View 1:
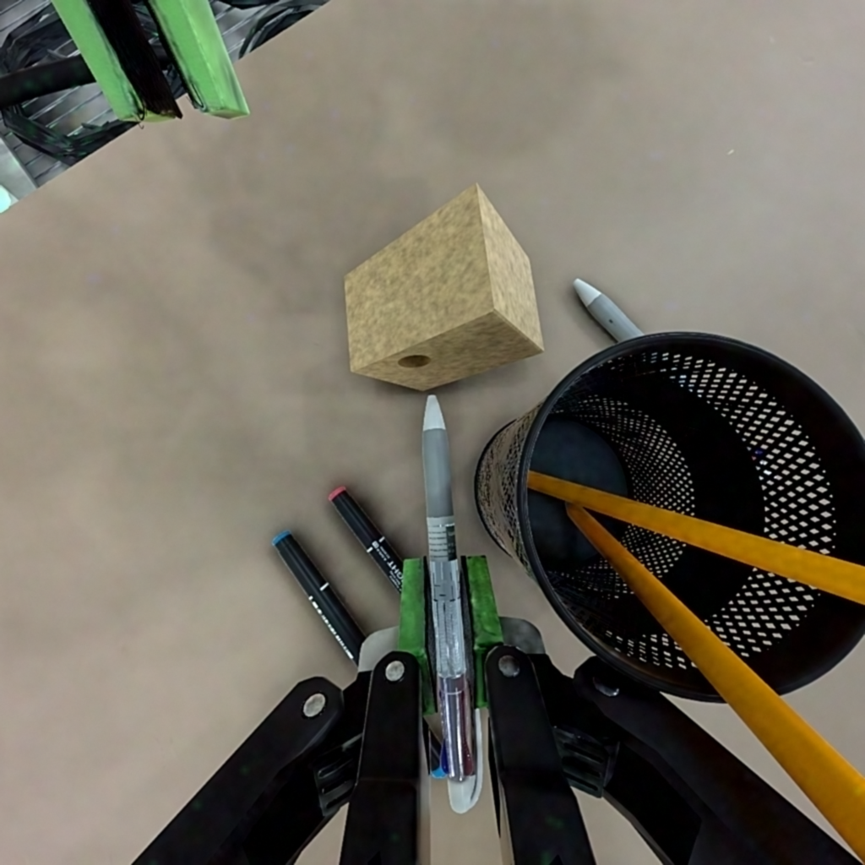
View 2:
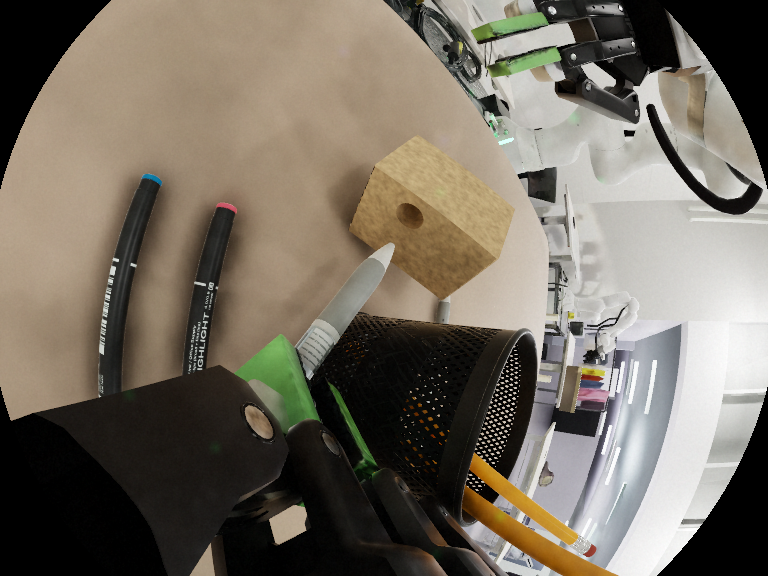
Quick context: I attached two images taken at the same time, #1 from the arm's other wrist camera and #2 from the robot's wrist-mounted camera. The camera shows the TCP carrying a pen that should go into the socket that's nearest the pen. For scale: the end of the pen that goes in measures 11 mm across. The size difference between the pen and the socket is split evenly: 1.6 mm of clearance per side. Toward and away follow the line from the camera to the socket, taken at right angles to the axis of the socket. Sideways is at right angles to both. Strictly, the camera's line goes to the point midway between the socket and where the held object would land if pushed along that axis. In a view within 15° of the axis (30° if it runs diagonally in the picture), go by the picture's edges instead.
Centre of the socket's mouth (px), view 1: (414, 361)
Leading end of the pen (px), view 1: (431, 396)
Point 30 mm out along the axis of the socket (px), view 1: (421, 431)
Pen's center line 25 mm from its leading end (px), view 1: (435, 453)
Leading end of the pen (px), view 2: (391, 245)
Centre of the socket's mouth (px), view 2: (409, 216)
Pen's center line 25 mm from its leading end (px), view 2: (363, 281)
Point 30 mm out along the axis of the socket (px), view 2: (375, 256)
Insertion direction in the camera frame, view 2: [0.50, -0.69, 0.52]
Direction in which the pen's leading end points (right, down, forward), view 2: [0.46, -0.67, 0.59]
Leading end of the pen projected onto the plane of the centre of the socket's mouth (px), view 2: (406, 227)
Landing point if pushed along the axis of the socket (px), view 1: (428, 364)
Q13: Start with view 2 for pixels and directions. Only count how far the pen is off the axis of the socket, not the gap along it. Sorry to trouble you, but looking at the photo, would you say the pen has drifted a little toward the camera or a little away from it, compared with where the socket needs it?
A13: away
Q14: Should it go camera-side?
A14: Yes.
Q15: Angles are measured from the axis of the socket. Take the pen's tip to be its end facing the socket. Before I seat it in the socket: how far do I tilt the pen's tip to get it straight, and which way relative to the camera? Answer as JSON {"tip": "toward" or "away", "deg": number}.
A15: {"tip": "toward", "deg": 5}
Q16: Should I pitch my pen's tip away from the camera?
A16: No.
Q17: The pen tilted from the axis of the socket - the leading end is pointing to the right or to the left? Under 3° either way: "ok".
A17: ok
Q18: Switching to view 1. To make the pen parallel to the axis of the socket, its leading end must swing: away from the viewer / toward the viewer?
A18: Toward
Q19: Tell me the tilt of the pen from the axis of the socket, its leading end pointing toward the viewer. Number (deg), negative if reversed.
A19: -4
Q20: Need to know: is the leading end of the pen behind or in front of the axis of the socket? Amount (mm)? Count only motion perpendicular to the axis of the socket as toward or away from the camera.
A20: Behind, 5.1 mm
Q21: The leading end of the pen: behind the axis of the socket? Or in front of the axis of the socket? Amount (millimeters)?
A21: Behind, 5.1 mm
